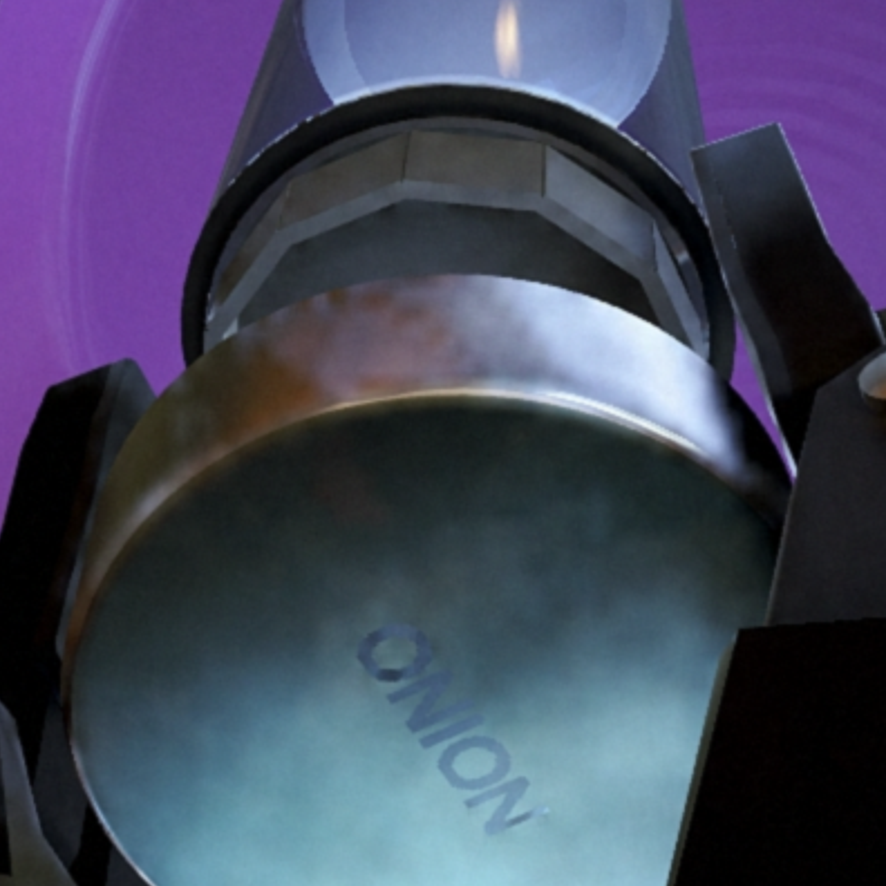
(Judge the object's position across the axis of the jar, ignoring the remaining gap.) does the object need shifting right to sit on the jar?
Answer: no
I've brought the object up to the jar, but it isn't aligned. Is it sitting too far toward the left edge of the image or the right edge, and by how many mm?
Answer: The right edge, 1 mm
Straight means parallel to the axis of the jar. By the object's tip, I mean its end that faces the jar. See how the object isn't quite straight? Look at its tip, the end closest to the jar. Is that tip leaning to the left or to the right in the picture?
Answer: Left
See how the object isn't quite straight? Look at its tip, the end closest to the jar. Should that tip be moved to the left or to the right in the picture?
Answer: Right
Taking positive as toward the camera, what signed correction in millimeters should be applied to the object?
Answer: -4 mm
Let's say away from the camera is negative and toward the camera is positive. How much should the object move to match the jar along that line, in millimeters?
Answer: -4 mm
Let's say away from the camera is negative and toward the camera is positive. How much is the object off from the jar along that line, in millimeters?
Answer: +4 mm
